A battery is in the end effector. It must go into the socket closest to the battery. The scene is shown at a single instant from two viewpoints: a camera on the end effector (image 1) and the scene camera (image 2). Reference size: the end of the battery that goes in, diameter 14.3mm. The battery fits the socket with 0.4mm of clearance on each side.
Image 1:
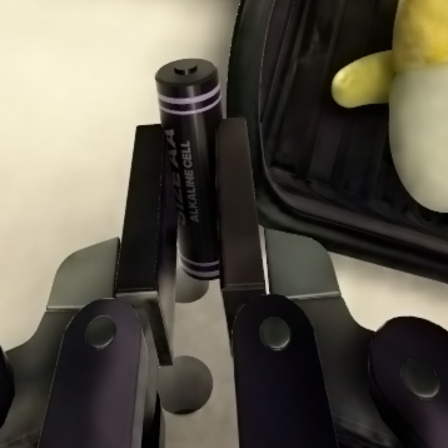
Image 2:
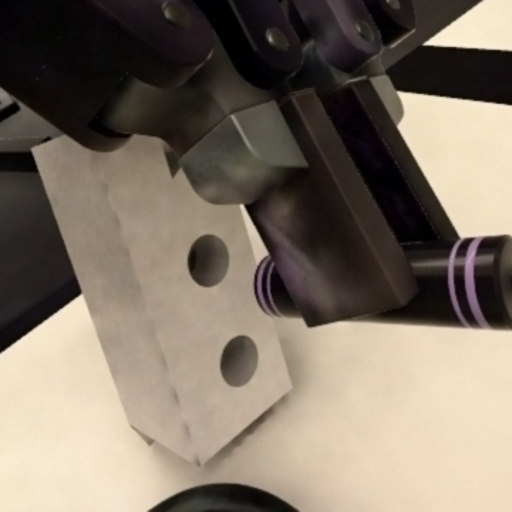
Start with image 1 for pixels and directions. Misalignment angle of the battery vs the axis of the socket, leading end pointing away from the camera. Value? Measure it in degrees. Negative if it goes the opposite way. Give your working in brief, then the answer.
If it were straight, the battery would be seen about 52° from end-on
It's seen about 47° from end-on
Its rear end leans 52 - 47 = 5° closer to the camera, so its leading end points farther from the camera
So: 5

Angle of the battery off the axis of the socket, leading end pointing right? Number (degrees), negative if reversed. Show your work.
Leading end at (208, 258)
50 mm back along its center line: (184, 66)
If it were straight, that would be at (196, 59)
The difference has a component of 12.2 px left
At about 4.44 px/mm, that's 12.2 / 4.44 = 2.7 mm
Its rear end leans asin(2.7 / 50) = 3° that way, so its leading end points right
So: 3

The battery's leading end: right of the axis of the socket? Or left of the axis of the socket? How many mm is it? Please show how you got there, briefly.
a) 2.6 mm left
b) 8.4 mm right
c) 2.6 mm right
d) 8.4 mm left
Leading end at (208, 258), socket at (182, 383)
Gap along the axis ≈ 33.4 mm
Pushed straight in, it lands at (216, 379)
Its miss has a component of 33.7 px right
Scale that way ≈ 3.99 px/mm
Offset = 33.7 / 3.99 = 8.4 mm
So: b
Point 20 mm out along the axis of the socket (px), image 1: (177, 311)
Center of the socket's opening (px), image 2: (209, 260)
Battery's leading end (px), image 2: (274, 285)
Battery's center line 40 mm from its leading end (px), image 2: (455, 282)
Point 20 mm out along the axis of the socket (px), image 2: (257, 264)
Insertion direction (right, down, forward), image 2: [-0.61, 0.04, 0.79]
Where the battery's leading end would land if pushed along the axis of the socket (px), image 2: (187, 275)

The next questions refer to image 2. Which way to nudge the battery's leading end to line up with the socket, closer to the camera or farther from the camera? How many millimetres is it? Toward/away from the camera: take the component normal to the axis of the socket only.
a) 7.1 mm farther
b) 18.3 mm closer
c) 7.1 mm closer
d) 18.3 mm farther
a

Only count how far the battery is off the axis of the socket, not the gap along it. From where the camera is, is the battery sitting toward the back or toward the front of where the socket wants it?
front
